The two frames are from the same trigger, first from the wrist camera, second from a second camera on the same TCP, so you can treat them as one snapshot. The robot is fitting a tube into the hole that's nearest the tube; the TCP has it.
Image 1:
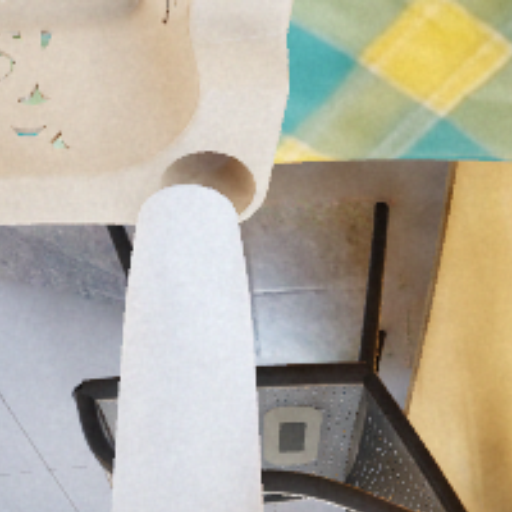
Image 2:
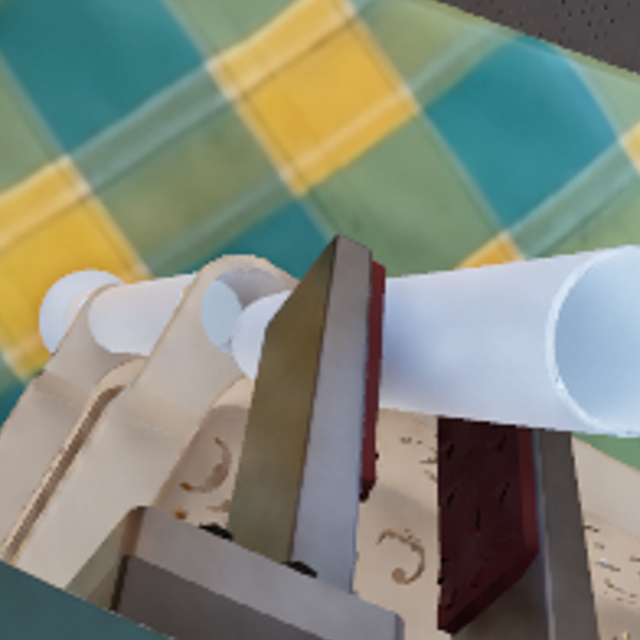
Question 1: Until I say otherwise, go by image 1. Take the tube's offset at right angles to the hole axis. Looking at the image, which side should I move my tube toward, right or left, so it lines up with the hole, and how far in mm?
Right, 3.3 mm
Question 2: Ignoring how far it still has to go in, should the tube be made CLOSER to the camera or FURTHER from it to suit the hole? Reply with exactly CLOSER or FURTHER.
FURTHER
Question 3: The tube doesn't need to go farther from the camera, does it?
Yes, it does.
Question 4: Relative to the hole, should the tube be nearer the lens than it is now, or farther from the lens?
Farther
